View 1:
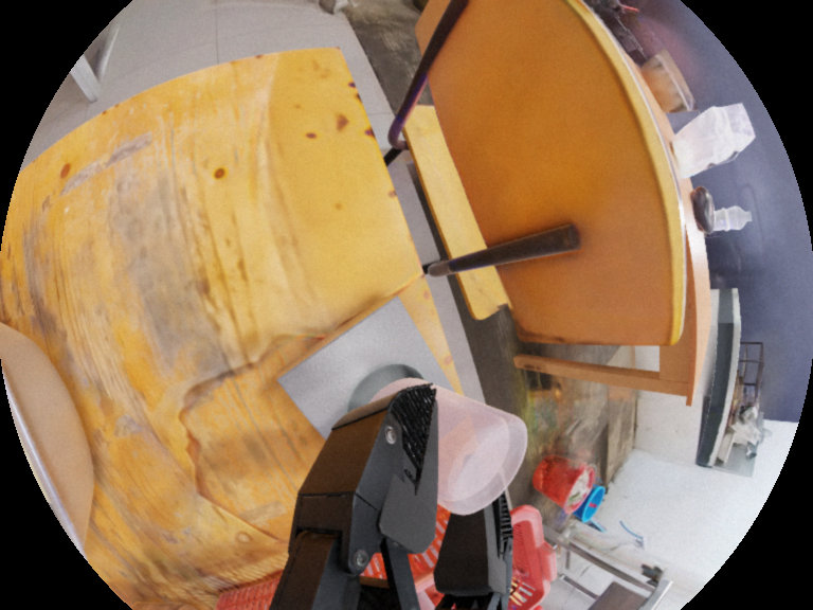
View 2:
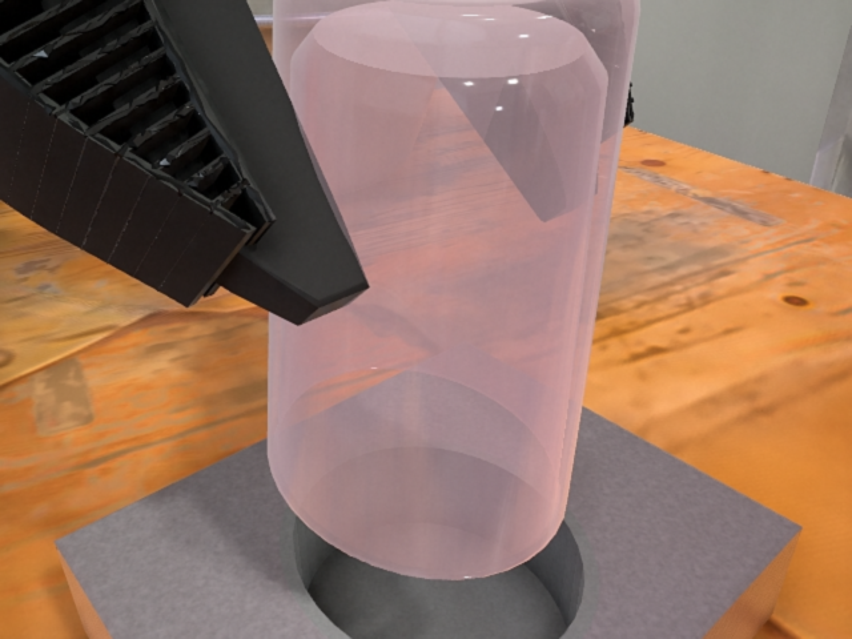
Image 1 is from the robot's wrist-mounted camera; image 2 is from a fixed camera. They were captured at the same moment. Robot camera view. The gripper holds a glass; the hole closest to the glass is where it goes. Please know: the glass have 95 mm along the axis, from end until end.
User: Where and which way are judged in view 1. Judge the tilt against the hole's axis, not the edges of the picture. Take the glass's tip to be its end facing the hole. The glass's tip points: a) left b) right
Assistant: a

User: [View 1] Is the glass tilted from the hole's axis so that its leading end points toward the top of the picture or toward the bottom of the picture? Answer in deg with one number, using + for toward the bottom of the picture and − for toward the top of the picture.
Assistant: 3

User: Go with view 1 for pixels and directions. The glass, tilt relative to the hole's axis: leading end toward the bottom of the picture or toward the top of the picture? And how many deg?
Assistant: 3 degrees down

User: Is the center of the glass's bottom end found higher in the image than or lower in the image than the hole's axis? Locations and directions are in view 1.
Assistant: lower

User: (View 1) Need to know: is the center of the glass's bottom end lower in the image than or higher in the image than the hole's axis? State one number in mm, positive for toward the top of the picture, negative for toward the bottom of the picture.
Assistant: -4

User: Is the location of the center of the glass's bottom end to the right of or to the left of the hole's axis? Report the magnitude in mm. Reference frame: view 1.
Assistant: 0 mm
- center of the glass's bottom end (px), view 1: (400, 418)
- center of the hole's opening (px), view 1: (388, 403)
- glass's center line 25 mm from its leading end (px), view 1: (418, 428)
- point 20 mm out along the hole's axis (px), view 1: (398, 411)
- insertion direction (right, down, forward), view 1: [-0.42, 0.02, 0.91]
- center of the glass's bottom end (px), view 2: (414, 458)
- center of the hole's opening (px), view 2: (434, 540)
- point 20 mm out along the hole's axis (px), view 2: (434, 472)
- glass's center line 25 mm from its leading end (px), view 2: (421, 360)
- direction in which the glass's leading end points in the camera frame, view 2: [-0.06, 0.84, 0.54]
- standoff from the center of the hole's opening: 24 mm
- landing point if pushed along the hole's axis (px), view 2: (415, 542)
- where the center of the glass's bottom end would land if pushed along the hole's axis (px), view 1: (388, 408)
